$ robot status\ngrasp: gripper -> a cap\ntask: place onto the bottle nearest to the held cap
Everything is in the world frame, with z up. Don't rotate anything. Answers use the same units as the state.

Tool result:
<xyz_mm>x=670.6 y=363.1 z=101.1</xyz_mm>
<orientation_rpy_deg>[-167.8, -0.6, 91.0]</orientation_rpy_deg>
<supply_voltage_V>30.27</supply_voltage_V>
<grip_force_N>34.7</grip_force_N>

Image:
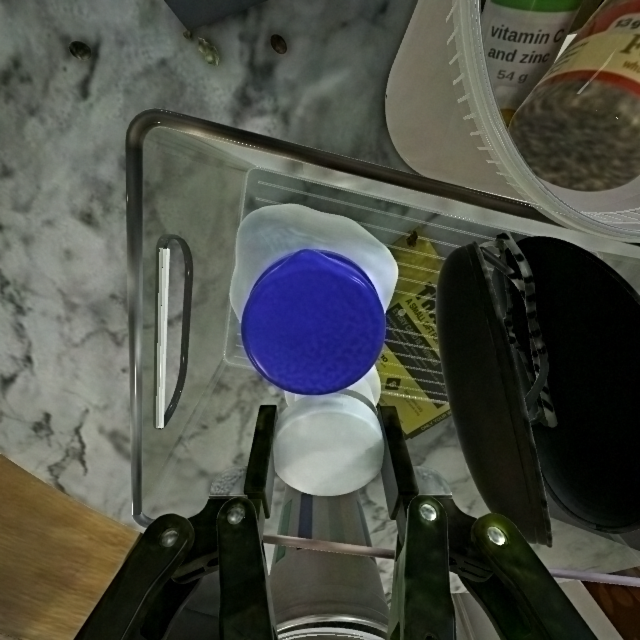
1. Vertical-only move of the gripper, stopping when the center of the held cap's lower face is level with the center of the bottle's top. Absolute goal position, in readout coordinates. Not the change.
x=670.6 y=363.1 z=89.9
